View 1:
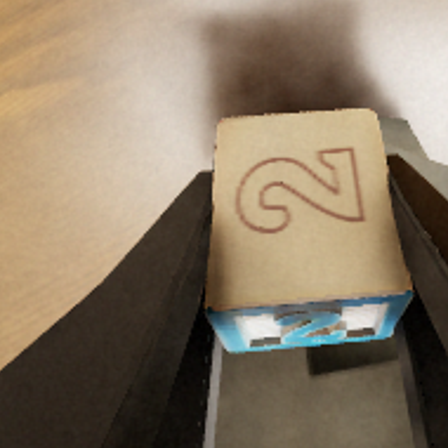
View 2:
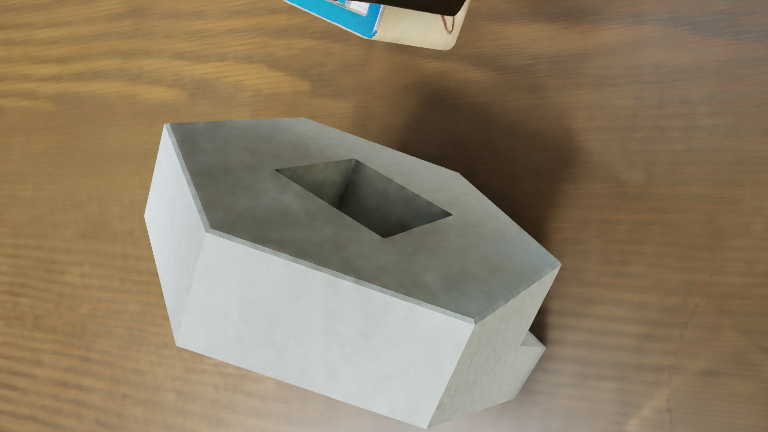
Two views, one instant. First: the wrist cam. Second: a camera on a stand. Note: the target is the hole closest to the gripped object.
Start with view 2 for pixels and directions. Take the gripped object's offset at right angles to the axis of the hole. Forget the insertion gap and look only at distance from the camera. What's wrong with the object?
Too far from the camera.

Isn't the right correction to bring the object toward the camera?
Yes

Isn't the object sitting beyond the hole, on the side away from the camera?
Yes

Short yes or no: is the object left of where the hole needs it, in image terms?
Yes
